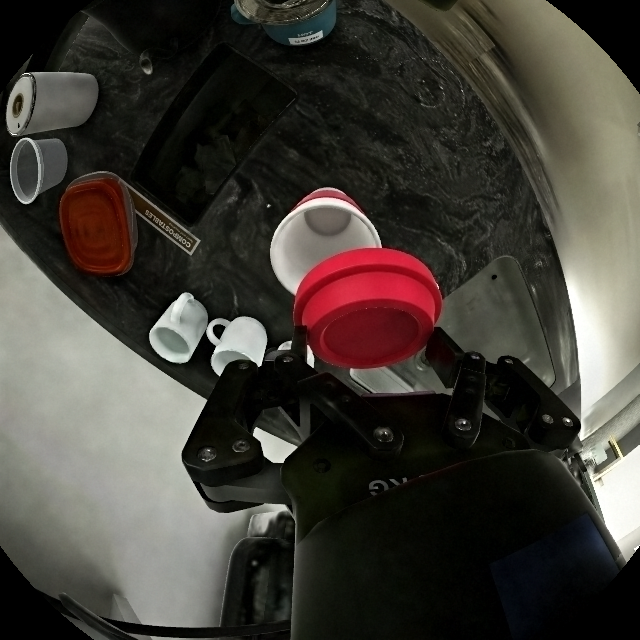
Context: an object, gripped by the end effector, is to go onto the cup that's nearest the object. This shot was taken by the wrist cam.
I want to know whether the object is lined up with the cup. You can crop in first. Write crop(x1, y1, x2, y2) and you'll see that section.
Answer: crop(210, 130, 500, 420)
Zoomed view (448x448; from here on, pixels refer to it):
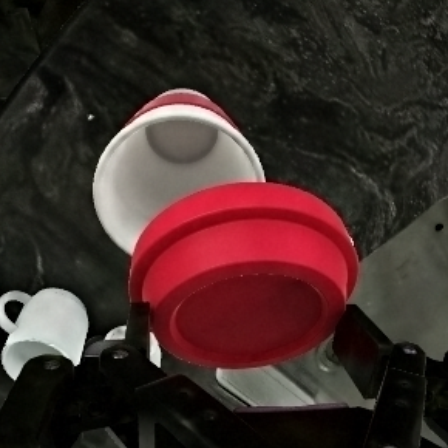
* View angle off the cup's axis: 23 degrees
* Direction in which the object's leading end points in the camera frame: [0.00, -0.80, 0.60]
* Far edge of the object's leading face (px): x=241, y=326
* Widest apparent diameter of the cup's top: 173 px
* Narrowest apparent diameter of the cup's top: 158 px
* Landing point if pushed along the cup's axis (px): x=232, y=219
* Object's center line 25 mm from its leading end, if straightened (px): x=249, y=303
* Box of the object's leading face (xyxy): [131, 181, 348, 326]
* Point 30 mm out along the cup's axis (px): x=178, y=224
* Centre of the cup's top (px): x=179, y=198
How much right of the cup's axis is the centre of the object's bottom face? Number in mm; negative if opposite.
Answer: 26.3
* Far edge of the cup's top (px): x=188, y=271
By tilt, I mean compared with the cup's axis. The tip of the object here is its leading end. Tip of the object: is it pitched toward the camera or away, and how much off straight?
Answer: Toward, 17°
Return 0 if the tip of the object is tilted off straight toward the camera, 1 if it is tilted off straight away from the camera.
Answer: 0
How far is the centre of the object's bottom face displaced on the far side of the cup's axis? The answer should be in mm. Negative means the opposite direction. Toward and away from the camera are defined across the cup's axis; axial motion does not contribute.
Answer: 14.9
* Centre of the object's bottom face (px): x=242, y=267
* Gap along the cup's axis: 47.5 mm
